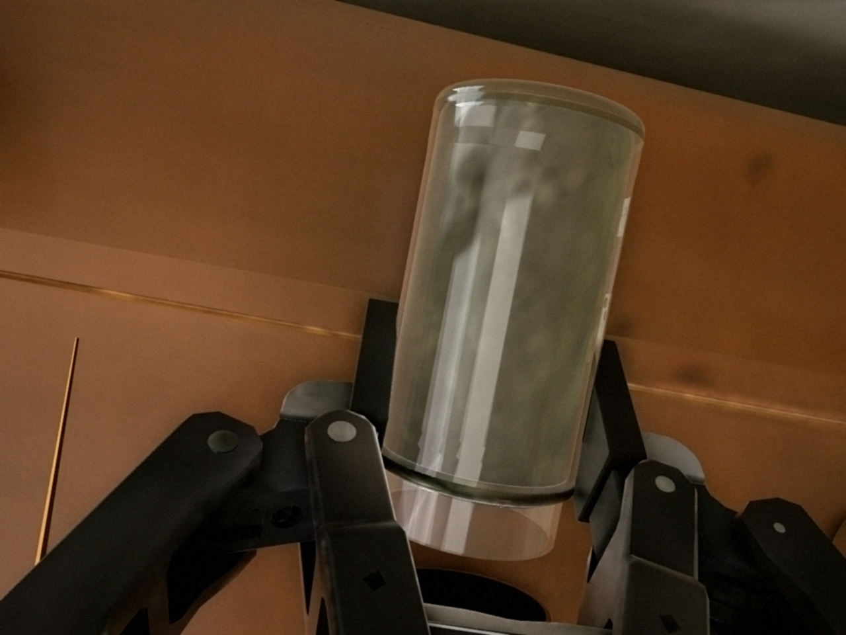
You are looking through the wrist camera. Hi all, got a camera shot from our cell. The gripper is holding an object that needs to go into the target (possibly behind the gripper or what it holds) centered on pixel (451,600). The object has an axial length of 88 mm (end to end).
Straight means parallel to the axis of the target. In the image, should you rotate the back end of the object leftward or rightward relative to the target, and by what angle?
Leftward, 4°
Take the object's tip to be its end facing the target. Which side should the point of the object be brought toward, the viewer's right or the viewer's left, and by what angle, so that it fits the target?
The viewer's right, 4°
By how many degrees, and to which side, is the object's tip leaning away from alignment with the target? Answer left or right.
4 degrees, left
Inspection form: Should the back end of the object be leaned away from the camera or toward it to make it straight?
The back end should be leaned 5° away from the camera.
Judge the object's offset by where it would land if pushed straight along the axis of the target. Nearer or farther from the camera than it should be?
nearer
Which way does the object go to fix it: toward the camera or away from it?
Away from the camera, 7 mm.
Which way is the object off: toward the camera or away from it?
Toward the camera, 7 mm.
